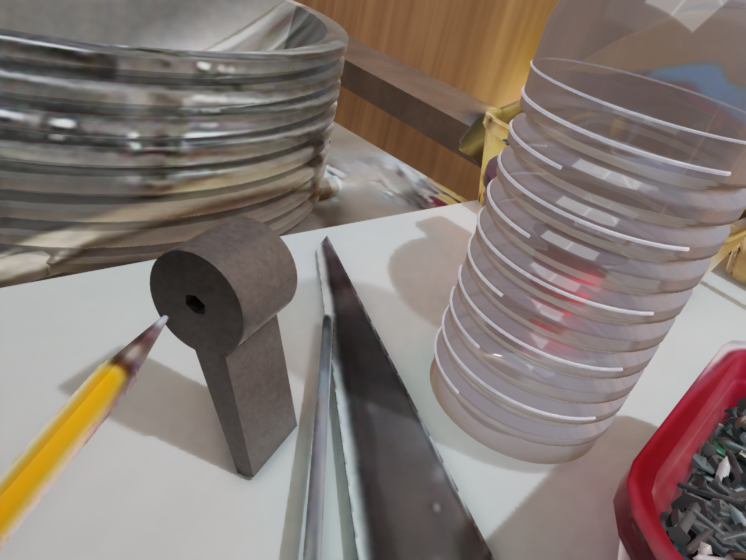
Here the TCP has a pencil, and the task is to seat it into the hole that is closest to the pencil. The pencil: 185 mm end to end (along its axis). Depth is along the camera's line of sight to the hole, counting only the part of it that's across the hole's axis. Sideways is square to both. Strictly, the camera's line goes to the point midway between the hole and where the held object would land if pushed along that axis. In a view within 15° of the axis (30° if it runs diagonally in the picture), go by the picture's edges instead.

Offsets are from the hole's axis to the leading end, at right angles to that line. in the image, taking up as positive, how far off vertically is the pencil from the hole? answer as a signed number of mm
+2 mm
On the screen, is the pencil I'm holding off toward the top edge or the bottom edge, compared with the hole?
top
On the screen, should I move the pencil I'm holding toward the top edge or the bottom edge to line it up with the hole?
bottom
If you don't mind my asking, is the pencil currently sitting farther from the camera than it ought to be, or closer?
farther
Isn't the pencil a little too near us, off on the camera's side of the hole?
No
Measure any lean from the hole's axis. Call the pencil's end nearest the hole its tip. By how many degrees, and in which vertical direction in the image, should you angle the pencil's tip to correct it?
14° down
